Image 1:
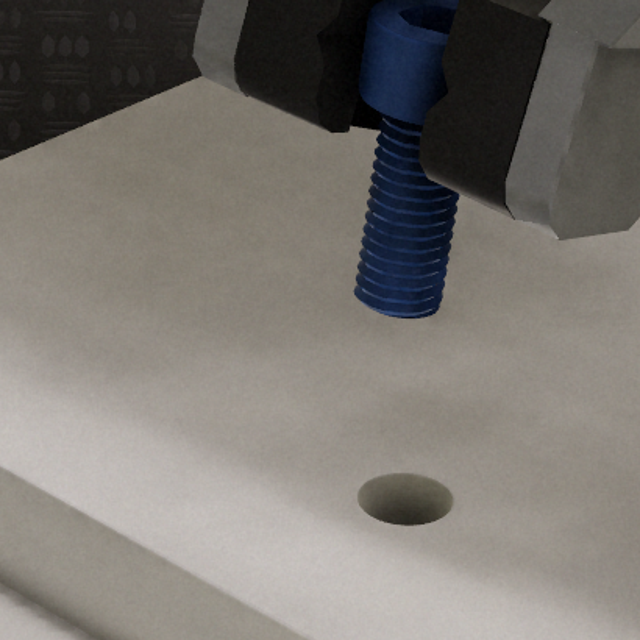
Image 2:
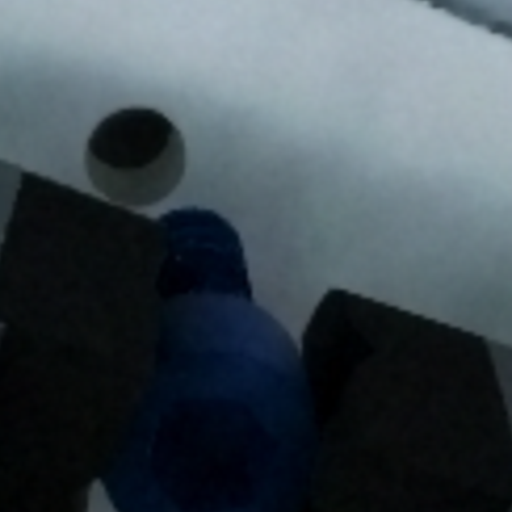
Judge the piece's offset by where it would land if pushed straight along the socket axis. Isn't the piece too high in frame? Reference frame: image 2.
No
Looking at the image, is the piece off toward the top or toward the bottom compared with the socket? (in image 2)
It's off toward the bottom of the image.
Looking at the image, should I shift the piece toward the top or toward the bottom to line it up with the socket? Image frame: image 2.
Shift it toward the top of the image.
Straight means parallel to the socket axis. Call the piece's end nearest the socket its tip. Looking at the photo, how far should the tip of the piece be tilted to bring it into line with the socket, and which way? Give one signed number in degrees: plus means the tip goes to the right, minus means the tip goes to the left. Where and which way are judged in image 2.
-3.6°
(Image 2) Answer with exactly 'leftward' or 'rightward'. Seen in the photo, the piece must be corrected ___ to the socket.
leftward
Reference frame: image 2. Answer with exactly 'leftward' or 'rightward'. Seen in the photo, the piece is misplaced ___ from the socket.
rightward
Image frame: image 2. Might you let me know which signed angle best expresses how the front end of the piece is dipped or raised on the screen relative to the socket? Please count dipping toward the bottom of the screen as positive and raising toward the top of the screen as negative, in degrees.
-5.8°
